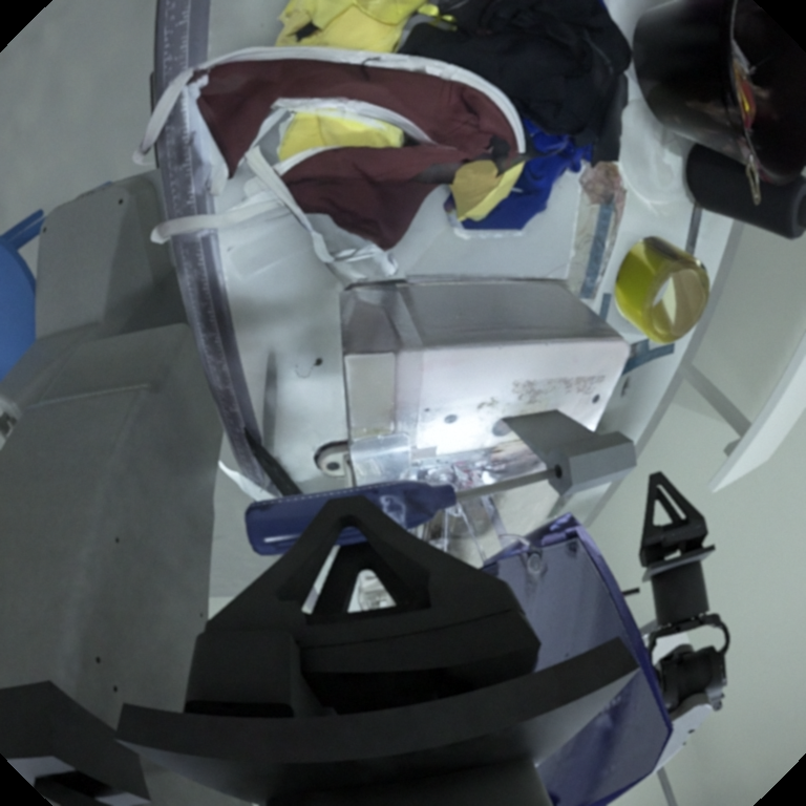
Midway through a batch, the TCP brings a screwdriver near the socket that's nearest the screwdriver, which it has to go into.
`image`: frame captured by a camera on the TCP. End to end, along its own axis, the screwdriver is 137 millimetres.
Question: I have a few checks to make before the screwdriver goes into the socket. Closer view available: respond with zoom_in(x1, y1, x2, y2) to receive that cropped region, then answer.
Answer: zoom_in(490, 430, 600, 540)
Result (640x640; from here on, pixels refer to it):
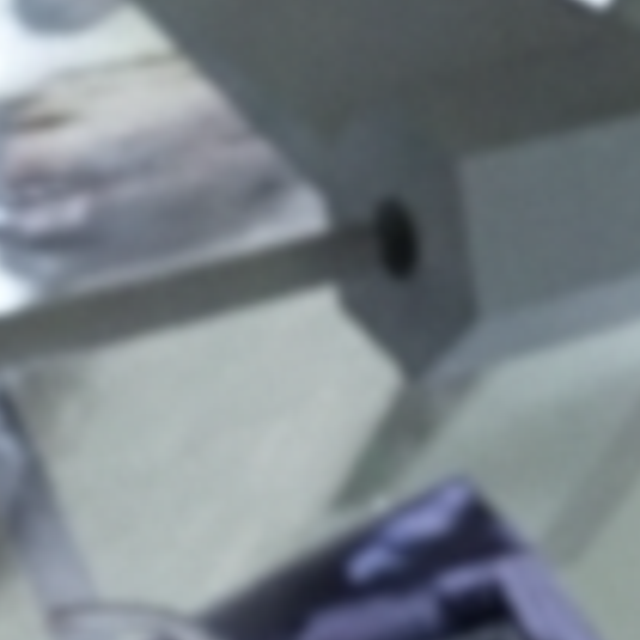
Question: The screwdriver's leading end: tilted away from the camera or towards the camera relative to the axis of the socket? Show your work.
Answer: Leading end at x=366, y=246
30 mm back along its center line: x=51, y=332
If it were straight, that would be at x=42, y=322
The difference has a component of 6.4 px towards the camera
At about 5.11 px/mm, that's 6.4 / 5.11 = 1.3 mm
Its rear end leans asin(1.3 / 30) = 2° that way, so its leading end points away from the camera
Final answer: away
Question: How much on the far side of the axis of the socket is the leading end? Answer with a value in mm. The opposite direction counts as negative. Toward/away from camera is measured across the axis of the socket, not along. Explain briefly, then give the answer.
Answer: Leading end at x=366, y=246, socket at x=395, y=239
Gap along the axis ≈ 1.4 mm
Pushed straight in, it lands at x=380, y=243
Its miss has a component of 15.2 px away from the camera
Scale that way ≈ 6.43 px/mm
Offset = 15.2 / 6.43 = 2.4 mm
Final answer: +2.4
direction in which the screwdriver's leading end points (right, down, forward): [0.96, -0.14, 0.23]
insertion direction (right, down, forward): [0.98, -0.12, 0.18]
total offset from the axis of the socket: 2.4 mm
